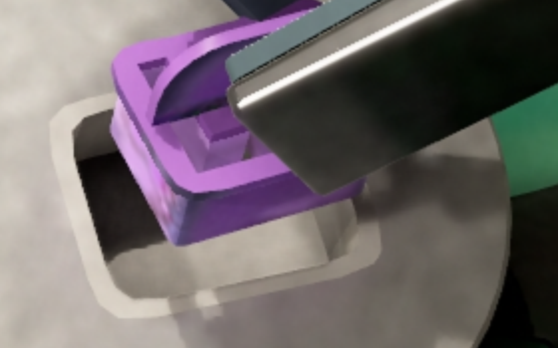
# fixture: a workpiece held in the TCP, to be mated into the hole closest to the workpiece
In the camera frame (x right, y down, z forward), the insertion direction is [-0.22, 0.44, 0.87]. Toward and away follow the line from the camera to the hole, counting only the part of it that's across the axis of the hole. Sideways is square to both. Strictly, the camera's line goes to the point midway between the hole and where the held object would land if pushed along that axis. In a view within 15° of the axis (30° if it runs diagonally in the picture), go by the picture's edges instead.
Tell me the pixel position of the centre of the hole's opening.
x=215, y=184

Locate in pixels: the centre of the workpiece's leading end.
x=235, y=156

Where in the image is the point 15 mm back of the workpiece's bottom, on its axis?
x=260, y=72

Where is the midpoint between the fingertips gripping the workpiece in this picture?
x=240, y=44

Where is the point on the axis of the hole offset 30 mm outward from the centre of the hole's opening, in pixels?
x=271, y=72

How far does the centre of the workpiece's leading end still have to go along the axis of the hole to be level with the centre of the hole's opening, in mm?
8.0 mm

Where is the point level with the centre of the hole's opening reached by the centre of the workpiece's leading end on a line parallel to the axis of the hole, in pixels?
x=221, y=184

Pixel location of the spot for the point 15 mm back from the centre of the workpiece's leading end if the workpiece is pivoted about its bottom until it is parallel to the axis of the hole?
x=264, y=100

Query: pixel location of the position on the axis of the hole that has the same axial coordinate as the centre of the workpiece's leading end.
x=229, y=155

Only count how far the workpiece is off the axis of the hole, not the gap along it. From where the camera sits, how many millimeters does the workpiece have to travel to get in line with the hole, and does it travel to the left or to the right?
0.7 mm, to the left

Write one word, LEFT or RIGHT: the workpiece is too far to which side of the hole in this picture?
RIGHT

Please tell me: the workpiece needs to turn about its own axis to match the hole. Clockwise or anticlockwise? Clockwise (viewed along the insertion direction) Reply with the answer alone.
clockwise

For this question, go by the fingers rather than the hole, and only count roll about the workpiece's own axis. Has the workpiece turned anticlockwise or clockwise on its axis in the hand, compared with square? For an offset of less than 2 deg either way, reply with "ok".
anticlockwise

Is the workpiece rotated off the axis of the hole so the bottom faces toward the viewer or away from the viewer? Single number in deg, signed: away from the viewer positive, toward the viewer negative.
-12

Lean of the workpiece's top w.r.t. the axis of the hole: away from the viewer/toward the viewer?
away

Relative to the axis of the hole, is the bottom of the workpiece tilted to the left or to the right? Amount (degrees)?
7 deg right

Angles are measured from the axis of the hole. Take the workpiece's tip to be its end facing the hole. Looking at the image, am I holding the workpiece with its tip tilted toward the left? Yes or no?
No
